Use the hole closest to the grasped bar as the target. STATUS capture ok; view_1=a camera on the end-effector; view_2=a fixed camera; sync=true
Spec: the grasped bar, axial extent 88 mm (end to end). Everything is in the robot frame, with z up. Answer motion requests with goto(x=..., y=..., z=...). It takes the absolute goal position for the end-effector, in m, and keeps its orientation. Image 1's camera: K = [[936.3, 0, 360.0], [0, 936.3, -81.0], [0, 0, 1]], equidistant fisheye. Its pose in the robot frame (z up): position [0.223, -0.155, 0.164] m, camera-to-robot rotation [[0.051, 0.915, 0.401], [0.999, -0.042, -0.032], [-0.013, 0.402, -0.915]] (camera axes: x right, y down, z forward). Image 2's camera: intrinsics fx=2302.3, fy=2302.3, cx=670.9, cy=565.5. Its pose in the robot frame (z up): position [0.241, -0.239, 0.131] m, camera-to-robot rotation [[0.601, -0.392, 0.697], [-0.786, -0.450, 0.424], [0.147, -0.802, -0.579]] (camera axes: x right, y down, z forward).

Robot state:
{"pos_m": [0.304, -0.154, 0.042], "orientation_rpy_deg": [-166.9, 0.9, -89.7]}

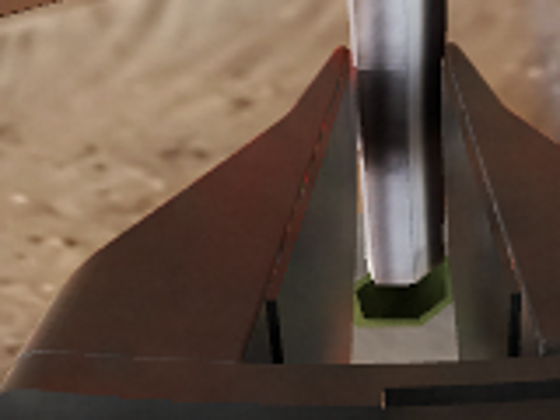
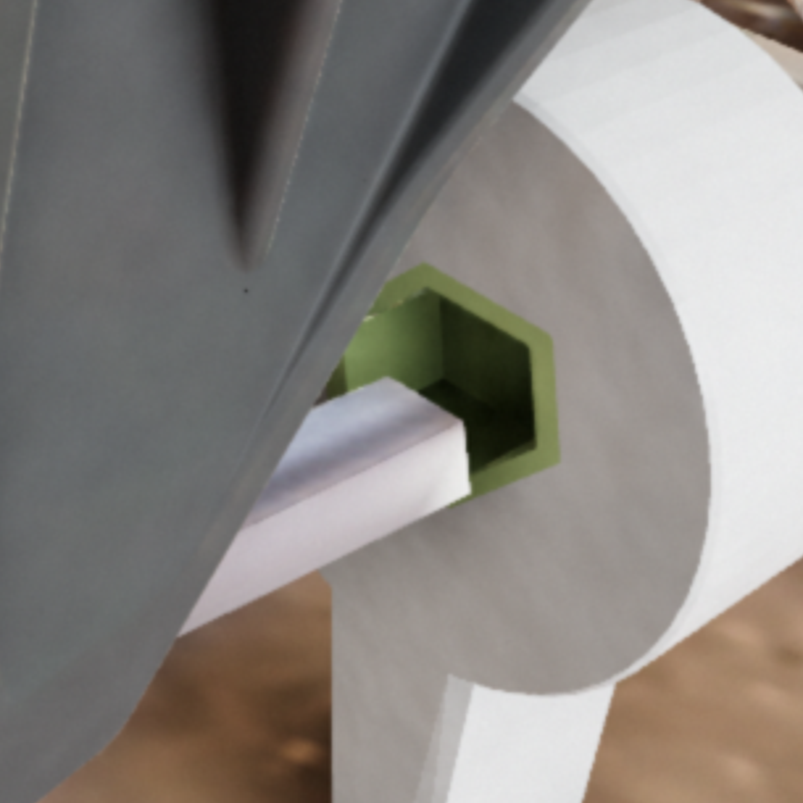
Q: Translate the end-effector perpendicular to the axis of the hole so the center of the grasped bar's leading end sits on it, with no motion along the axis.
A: goto(x=0.304, y=-0.154, z=0.045)

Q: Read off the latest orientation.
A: [-166.9, 0.9, -89.7]
